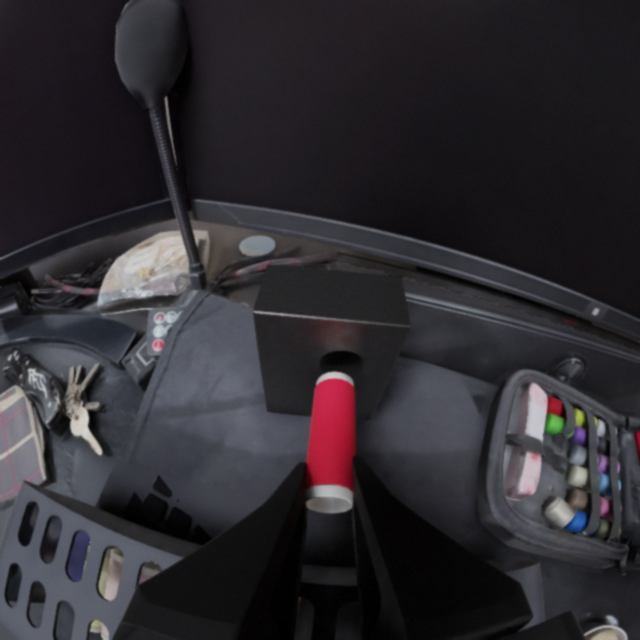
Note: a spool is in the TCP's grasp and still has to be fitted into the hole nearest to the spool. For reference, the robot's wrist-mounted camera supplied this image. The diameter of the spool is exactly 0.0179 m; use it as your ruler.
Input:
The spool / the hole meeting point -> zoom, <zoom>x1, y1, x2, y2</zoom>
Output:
<zoom>220, 300, 460, 540</zoom>
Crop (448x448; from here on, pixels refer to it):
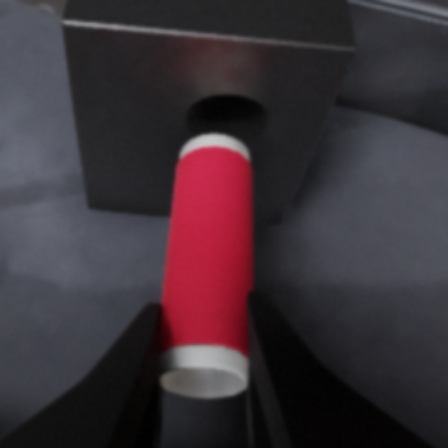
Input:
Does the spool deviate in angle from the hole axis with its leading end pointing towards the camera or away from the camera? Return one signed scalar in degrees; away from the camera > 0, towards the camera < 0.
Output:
+11
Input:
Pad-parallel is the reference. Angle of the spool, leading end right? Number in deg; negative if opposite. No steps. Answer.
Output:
+2
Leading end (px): [215, 157]
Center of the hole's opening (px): [227, 120]
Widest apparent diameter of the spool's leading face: 71 px
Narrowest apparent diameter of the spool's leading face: 48 px
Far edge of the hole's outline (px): [226, 143]
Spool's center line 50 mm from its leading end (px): [205, 348]
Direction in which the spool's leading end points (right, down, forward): [0.07, -0.57, 0.82]
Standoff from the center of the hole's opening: 10.0 mm
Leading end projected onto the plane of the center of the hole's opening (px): [216, 124]
